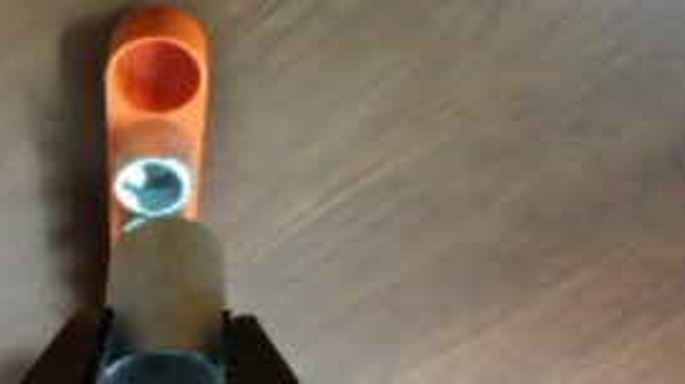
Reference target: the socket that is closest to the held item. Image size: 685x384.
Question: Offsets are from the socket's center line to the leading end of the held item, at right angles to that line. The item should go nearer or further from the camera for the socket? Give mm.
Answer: Nearer, 2 mm.
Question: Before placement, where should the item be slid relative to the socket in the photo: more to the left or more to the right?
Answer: It should be slid more to the left.
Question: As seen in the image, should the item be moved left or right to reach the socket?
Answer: Left
